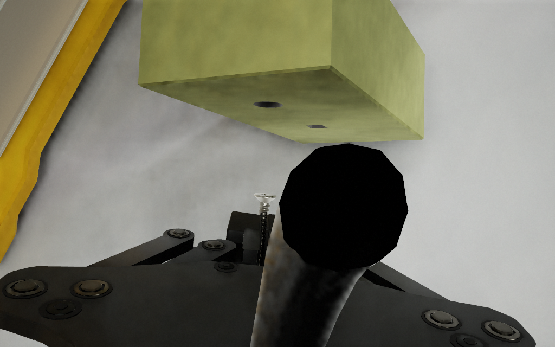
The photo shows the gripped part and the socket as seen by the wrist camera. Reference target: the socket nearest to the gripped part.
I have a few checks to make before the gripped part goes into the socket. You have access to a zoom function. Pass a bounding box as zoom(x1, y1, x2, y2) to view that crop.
zoom(160, 70, 330, 240)
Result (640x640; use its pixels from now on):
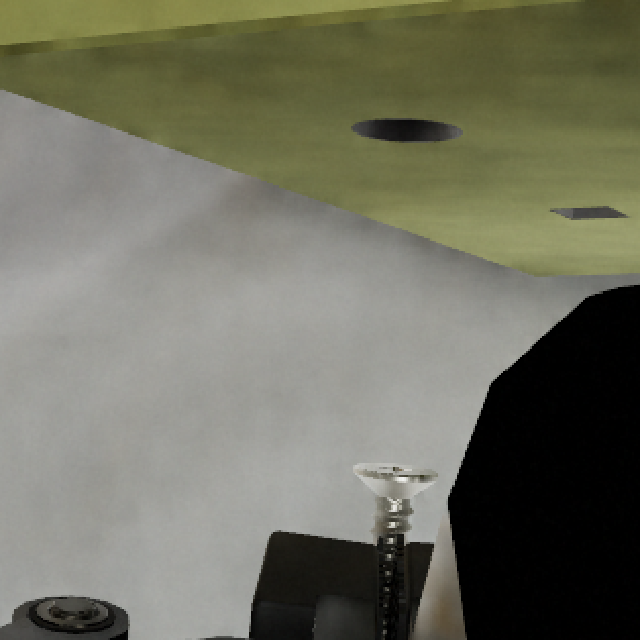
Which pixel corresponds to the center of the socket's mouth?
(406, 130)
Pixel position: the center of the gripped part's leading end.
(396, 468)
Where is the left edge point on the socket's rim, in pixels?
(355, 128)
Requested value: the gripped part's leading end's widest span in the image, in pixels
87
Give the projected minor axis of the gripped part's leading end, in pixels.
11
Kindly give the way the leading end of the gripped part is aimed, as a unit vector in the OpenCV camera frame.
[0.10, -0.99, -0.09]
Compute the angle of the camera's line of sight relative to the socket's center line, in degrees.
78
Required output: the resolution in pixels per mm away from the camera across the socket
2.7
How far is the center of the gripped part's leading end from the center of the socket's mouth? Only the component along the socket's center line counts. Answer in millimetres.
26 mm
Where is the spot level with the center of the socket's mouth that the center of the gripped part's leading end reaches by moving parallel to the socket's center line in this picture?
(408, 136)
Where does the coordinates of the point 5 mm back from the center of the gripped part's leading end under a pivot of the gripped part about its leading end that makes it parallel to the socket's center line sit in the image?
(394, 533)
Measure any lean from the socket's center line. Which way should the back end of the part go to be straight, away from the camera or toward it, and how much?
Toward the camera, 10 degrees.
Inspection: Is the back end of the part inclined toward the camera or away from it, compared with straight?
The back end is inclined 10° away from the camera.
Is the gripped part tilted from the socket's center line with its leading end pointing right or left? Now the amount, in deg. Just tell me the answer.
4° right
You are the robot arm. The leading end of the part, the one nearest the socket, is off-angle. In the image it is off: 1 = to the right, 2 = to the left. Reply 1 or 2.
1
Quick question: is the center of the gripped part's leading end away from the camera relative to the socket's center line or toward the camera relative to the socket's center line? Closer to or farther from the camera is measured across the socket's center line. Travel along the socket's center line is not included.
Away
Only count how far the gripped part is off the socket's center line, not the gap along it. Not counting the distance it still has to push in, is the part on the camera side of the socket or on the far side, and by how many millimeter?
On the far side, 2 mm.
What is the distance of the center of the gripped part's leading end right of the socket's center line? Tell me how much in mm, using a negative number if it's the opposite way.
0
